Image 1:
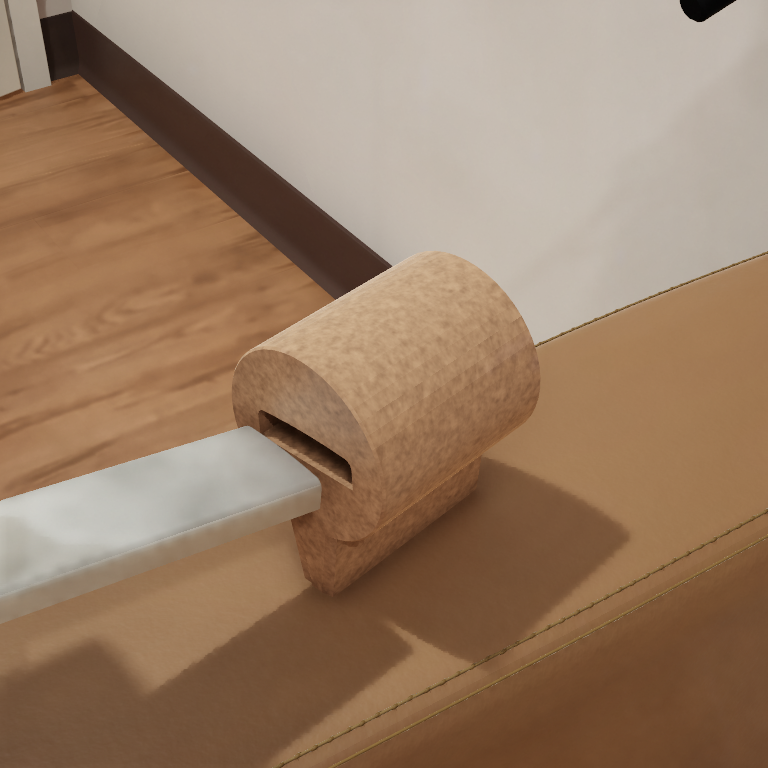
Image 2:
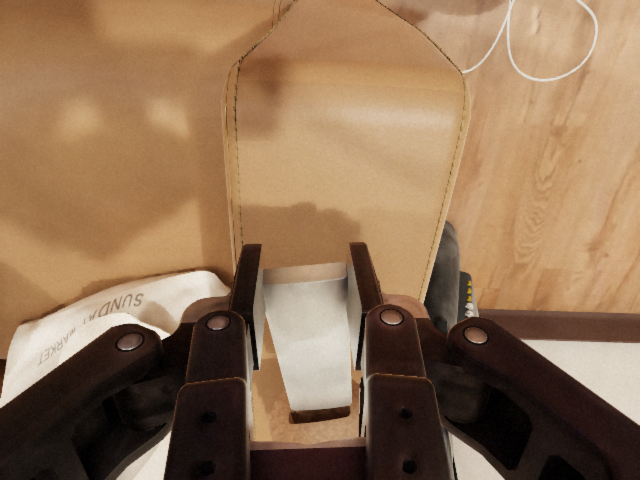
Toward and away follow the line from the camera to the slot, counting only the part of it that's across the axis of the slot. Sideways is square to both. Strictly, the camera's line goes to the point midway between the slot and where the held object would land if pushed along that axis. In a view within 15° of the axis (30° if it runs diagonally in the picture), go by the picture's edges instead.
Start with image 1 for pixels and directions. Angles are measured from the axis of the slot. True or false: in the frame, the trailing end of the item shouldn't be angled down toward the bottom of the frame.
False

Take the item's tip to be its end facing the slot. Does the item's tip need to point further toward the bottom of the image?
No

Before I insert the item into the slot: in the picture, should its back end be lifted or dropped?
Dropped

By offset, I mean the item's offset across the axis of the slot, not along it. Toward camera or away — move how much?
3 mm toward the camera.

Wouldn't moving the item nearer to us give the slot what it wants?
Yes

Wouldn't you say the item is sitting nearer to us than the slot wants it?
No
